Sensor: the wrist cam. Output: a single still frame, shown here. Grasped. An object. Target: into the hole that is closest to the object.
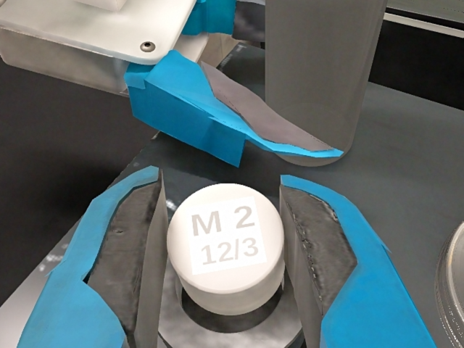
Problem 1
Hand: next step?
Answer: Swing the object's rear end 2.1 degrees right and 6.6 degrees to the far side, pivoting on its bottom. Move the object 1.8 mm left and 2.6 mm to the near side. Then push it straight in.
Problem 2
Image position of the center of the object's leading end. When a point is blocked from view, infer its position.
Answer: (231, 260)
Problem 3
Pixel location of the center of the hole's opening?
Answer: (229, 277)
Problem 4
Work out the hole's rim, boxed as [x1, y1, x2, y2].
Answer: [175, 230, 284, 333]
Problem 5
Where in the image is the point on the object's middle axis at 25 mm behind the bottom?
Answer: (225, 236)
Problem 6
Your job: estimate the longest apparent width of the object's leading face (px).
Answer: 107 px
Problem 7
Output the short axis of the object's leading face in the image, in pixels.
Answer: 102 px
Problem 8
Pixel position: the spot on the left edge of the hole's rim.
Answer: (175, 286)
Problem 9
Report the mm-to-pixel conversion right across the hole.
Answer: 2.5
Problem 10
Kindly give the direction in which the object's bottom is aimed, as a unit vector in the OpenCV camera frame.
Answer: [0.08, 0.50, 0.86]
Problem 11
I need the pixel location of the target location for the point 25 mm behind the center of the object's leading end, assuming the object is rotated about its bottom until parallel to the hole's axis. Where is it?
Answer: (226, 228)
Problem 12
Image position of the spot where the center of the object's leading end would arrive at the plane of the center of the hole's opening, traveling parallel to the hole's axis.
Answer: (232, 271)
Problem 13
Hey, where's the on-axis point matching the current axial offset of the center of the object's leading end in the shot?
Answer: (227, 267)
